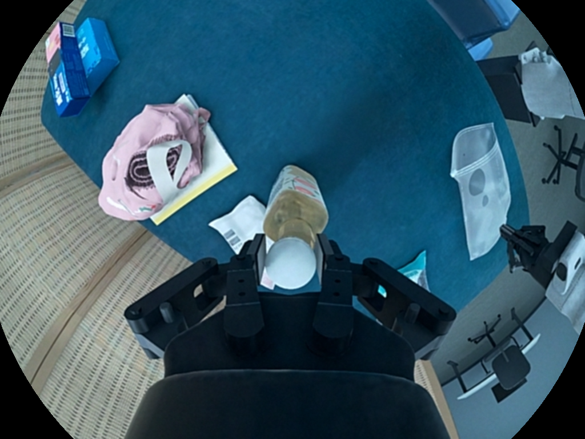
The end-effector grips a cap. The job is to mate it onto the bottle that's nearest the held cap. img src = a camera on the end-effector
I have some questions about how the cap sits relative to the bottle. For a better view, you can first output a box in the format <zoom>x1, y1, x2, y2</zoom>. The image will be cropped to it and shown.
<zoom>240, 200, 340, 300</zoom>
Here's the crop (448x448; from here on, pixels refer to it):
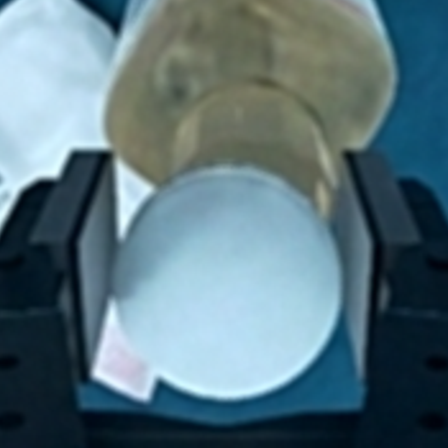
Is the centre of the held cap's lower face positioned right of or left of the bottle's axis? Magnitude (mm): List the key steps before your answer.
Leading end at (227, 271), bottle at (251, 208)
Gap along the axis ≈ 19.3 mm
Pushed straight on, it lands at (227, 210)
Its miss has a component of 23.9 px left
Scale that way ≈ 5.25 px/mm
Offset = 23.9 / 5.25 = 4.6 mm
=> left, 4.6 mm
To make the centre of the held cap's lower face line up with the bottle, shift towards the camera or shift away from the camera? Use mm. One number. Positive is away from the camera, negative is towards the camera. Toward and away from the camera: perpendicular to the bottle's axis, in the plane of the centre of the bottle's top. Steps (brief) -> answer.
Leading end at (227, 271), bottle at (251, 208)
Gap along the axis ≈ 19.3 mm
Pushed straight on, it lands at (227, 210)
Its miss has a component of 2.0 px away from the camera
Scale that way ≈ 4.39 px/mm
Offset = 2.0 / 4.39 = 0.5 mm
=> -0.5
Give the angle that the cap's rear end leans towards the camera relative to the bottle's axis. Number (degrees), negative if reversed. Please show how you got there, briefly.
Leading end at (227, 271)
10 mm back along its center line: (227, 279)
If it were straight, that would be at (227, 307)
The difference has a component of 22.9 px towards the camera
At about 4.76 px/mm, that's 22.9 / 4.76 = 4.8 mm
Its rear end leans asin(4.8 / 10) = 29° that way, so its leading end points away from the camera
=> 29
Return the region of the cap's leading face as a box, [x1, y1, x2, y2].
[118, 162, 336, 376]
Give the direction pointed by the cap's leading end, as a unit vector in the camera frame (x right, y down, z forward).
[0.00, 0.05, 1.00]
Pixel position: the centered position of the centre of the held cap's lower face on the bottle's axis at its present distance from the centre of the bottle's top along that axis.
(253, 268)
